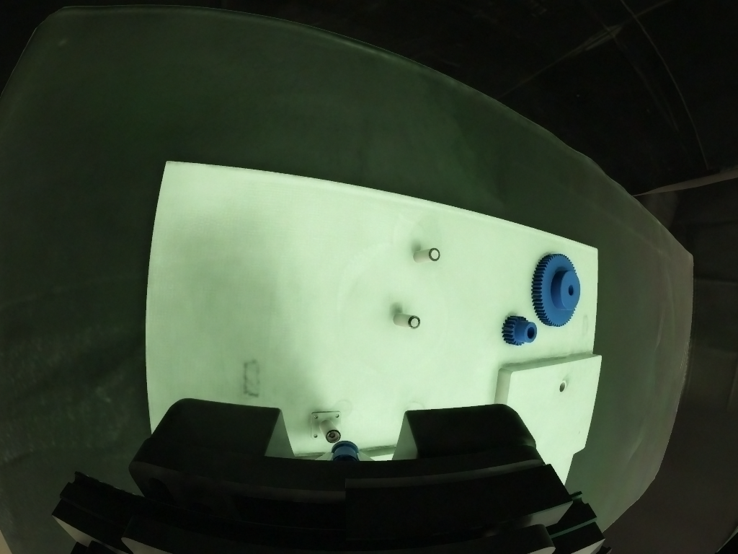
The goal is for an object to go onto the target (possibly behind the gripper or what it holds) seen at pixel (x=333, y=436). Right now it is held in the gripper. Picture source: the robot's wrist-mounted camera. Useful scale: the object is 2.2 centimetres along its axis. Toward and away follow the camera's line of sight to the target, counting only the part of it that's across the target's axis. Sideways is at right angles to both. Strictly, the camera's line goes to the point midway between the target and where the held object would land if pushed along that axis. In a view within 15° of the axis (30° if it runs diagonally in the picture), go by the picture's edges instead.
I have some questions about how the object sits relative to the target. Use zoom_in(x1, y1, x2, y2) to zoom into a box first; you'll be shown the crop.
zoom_in(290, 400, 390, 500)
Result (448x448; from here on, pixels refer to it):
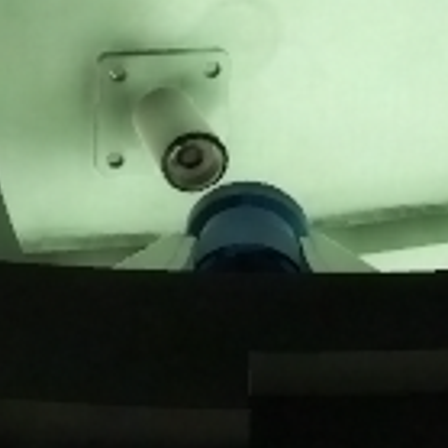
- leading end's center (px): (247, 232)
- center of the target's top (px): (195, 164)
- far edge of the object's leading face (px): (276, 278)
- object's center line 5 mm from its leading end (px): (247, 252)
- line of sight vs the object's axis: 29°
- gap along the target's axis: 9.7 mm
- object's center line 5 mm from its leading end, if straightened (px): (261, 251)
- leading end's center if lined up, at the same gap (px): (219, 199)
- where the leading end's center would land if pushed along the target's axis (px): (222, 195)

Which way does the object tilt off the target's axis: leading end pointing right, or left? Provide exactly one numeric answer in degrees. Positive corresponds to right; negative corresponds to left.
16

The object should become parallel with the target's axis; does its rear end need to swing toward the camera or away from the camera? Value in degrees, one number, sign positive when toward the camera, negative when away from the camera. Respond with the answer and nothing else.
-10

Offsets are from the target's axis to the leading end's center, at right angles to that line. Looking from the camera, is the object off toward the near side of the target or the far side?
Far side
